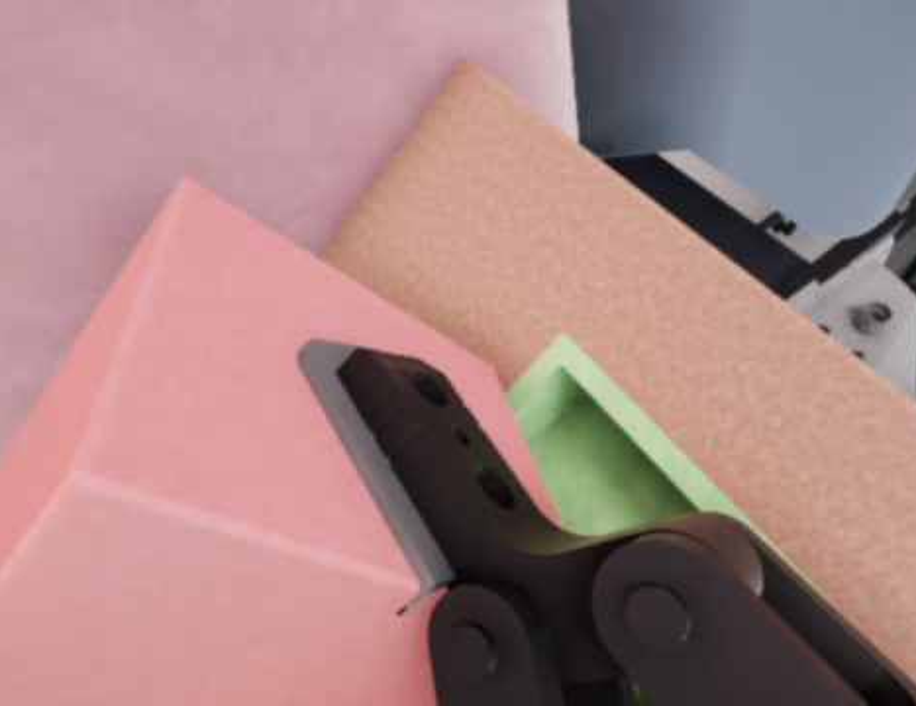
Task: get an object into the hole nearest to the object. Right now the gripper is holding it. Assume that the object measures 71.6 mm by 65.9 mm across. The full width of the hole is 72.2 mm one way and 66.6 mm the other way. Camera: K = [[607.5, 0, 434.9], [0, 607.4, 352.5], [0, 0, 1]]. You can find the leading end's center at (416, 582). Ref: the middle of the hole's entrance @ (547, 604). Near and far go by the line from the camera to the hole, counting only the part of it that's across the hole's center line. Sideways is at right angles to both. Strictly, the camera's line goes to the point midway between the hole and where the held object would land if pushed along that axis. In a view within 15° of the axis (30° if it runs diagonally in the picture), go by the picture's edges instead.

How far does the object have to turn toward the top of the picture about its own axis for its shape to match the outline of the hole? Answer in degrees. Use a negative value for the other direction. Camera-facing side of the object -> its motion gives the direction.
4
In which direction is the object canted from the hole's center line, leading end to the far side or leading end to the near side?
Near side
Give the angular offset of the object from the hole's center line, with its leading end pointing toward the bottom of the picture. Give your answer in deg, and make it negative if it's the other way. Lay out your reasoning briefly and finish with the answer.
Leading end at (416, 582)
50 mm back along its center line: (181, 505)
If it were straight, that would be at (197, 649)
The difference has a component of 151.9 px toward the top of the picture
At about 6.86 px/mm, that's 151.9 / 6.86 = 22.1 mm
Its back end leans asin(22.1 / 50) = 26° that way, so its leading end points toward the bottom of the picture
Final answer: 26
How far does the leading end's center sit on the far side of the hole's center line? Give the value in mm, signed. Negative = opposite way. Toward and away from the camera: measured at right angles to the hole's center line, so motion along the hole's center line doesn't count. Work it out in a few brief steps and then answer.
Leading end at (416, 582), hole at (547, 604)
Gap along the axis ≈ 16.1 mm
Pushed straight in, it lands at (459, 569)
Its miss has a component of 69.9 px to the far side
Scale that way ≈ 4.01 px/mm
Offset = 69.9 / 4.01 = 17.4 mm
Final answer: 17.4
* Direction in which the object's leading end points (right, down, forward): [0.74, 0.44, 0.51]
